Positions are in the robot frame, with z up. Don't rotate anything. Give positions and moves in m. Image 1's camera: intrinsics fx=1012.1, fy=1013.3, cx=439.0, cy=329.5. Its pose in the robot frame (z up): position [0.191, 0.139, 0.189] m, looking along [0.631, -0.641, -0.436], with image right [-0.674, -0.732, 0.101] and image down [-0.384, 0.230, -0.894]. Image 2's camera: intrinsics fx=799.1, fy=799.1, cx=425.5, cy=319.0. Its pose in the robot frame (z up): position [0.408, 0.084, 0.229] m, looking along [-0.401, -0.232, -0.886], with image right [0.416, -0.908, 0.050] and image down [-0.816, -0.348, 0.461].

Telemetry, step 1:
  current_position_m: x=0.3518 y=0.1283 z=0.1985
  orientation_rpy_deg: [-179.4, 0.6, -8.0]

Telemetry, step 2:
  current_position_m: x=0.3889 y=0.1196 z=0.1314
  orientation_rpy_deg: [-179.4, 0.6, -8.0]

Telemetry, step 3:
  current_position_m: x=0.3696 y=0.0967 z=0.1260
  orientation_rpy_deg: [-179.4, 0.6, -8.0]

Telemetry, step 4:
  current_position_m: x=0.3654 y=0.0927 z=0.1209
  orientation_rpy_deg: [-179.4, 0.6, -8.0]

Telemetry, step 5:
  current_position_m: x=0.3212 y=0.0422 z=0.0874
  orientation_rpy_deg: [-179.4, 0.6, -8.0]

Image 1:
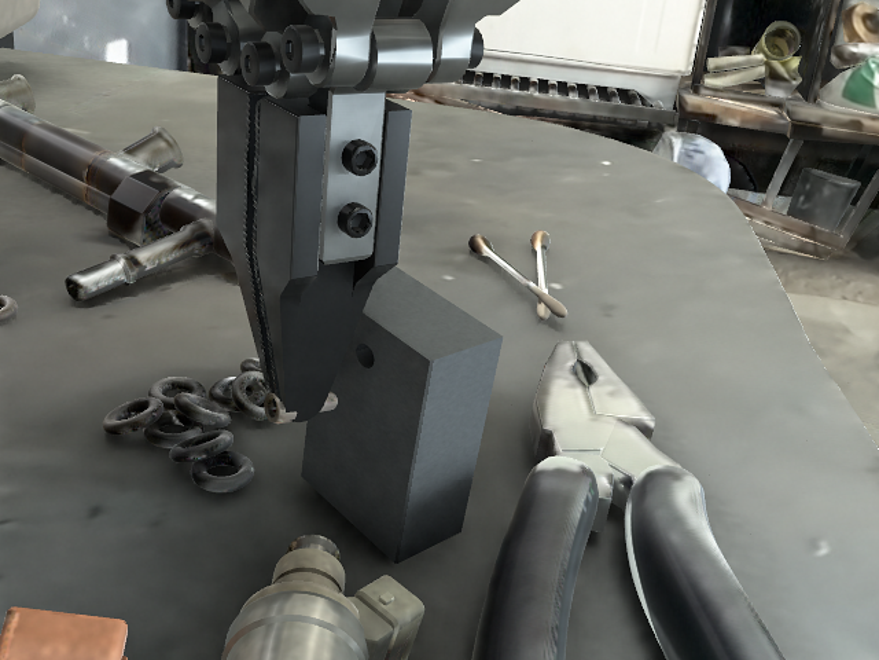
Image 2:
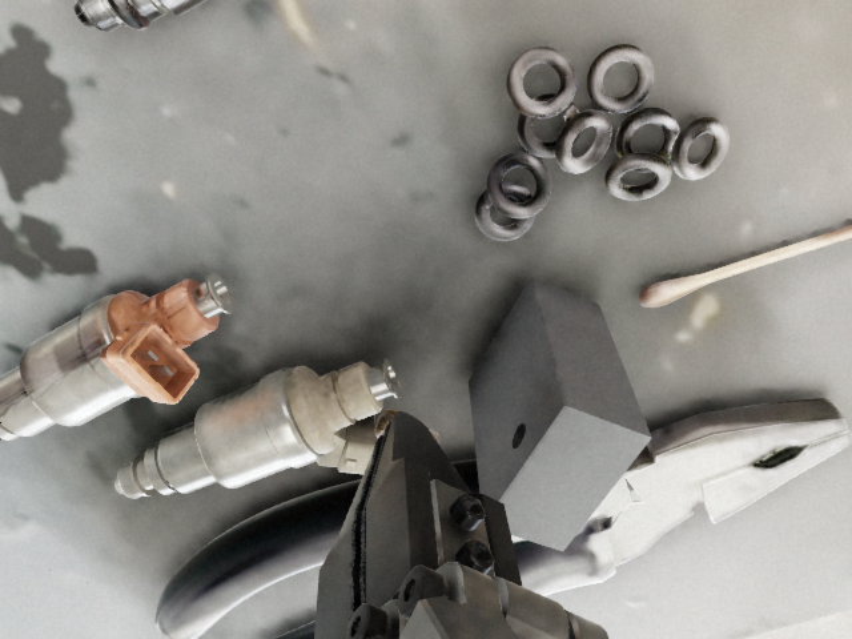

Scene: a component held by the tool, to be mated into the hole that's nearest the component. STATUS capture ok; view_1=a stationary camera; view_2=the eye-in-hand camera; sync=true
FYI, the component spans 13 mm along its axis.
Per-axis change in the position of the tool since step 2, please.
x=-0.0677 y=-0.0774 z=-0.0440
